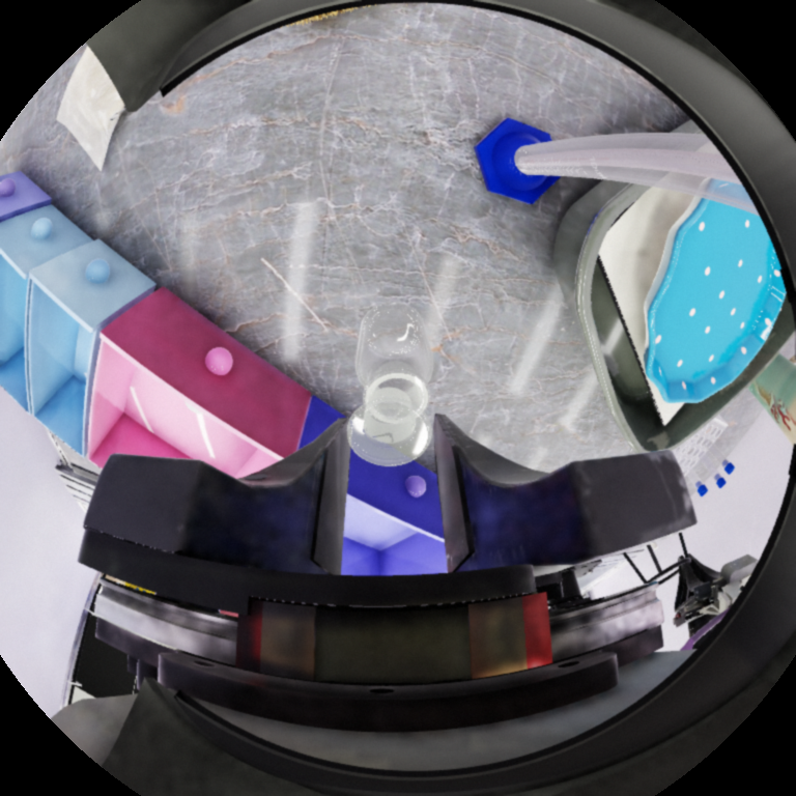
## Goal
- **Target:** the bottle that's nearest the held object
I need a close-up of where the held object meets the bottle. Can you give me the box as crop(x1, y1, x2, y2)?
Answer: crop(320, 340, 450, 470)
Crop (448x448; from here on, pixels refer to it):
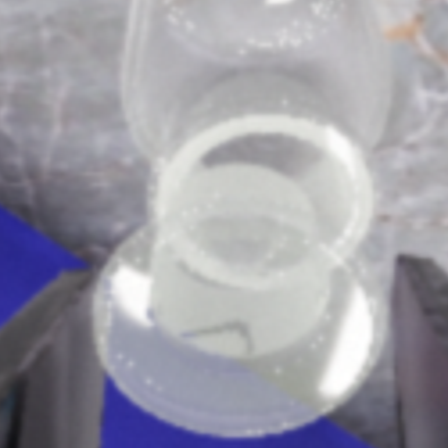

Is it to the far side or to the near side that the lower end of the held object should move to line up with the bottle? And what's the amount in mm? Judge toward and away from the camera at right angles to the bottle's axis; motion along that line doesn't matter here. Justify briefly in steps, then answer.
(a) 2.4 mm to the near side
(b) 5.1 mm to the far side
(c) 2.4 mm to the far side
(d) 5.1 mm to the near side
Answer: Leading end at (238, 229), bottle at (265, 205)
Gap along the axis ≈ 2.1 mm
Pushed straight in, it lands at (238, 220)
Its miss has a component of 13.2 px to the far side
Scale that way ≈ 5.45 px/mm
Offset = 13.2 / 5.45 = 2.4 mm
=> a

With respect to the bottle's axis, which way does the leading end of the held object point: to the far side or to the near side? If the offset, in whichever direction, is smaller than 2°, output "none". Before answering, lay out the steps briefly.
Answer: If it were straight, the held object would be seen about 39° from end-on
It's seen about 34° from end-on
Its tail end leans 39 - 34 = 5° to the near side, so its leading end points to the far side
=> far side

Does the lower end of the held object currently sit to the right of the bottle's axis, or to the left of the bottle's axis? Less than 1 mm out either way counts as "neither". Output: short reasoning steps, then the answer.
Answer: Leading end at (238, 229), bottle at (265, 205)
Gap along the axis ≈ 2.1 mm
Pushed straight in, it lands at (238, 220)
Its miss has a component of 27.8 px left
Scale that way ≈ 6.89 px/mm
Offset = 27.8 / 6.89 = 4.0 mm
=> left

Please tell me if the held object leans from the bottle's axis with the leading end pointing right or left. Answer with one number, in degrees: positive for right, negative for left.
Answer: +1

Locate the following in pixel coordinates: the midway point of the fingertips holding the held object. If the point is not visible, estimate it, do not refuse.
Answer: (236, 256)

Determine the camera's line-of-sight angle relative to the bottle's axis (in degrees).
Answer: 37°

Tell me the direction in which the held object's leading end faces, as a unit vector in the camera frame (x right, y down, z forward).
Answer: [-0.03, -0.54, 0.84]
